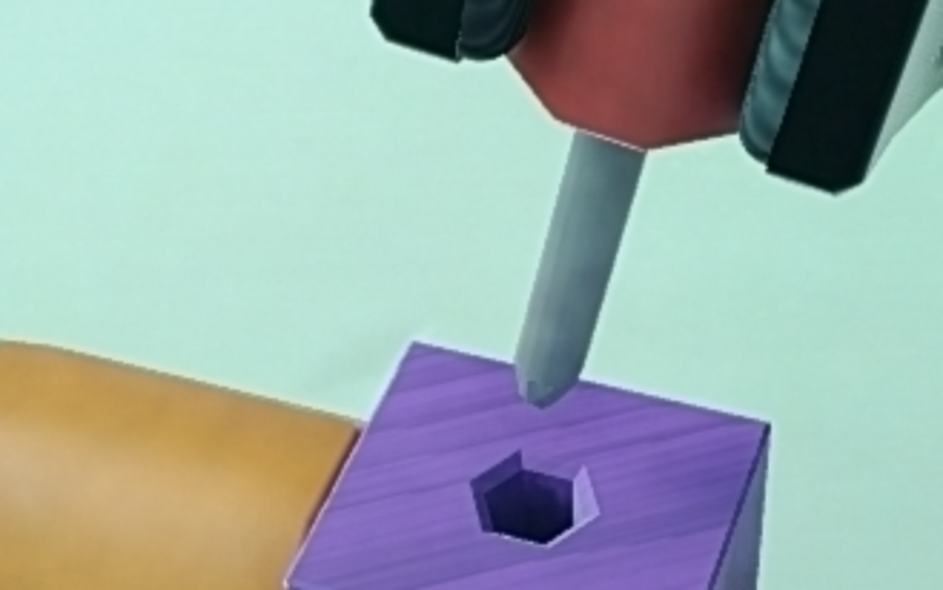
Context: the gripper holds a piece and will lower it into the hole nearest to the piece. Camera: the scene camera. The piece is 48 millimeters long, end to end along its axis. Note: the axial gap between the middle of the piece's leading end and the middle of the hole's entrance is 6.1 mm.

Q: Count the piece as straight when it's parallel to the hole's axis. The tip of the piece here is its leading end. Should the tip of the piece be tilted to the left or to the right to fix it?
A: The tip should be tilted to the right.

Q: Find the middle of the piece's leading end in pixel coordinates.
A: (539, 398)

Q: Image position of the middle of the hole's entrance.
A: (534, 498)

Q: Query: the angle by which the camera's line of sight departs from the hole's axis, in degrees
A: 43 deg

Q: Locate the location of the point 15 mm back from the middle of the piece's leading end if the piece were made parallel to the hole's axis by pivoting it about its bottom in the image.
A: (538, 206)

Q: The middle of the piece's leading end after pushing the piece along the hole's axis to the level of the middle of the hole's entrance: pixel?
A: (539, 468)
